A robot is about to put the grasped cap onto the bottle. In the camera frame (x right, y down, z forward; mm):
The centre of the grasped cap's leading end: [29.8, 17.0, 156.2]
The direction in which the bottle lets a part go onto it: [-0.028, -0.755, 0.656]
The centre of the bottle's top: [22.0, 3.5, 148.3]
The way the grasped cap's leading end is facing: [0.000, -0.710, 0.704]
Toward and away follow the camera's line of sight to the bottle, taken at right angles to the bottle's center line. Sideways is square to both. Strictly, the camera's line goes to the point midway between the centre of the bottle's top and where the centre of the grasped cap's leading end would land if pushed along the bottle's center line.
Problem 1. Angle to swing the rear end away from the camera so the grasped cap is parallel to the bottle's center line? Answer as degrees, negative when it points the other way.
4

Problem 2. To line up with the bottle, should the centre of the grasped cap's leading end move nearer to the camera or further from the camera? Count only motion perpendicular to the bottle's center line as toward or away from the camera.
nearer

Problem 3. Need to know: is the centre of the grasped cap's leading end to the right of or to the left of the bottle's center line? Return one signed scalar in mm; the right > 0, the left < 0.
4.1

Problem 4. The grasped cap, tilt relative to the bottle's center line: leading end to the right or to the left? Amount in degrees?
right, 1°
